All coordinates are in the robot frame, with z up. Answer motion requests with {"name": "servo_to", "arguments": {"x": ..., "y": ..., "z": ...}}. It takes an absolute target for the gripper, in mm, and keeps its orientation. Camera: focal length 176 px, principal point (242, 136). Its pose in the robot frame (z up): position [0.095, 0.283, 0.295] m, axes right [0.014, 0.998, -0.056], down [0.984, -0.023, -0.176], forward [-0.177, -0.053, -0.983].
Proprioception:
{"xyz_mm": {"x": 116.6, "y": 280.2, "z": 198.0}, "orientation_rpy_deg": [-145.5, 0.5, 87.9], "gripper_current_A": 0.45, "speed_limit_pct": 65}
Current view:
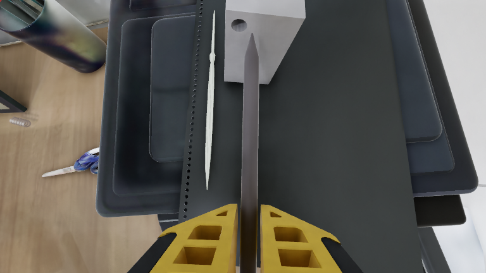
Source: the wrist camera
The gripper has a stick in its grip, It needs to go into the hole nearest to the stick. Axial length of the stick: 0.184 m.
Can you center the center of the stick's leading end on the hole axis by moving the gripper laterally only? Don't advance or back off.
{"name": "servo_to", "arguments": {"x": 116.4, "y": 272.2, "z": 190.8}}
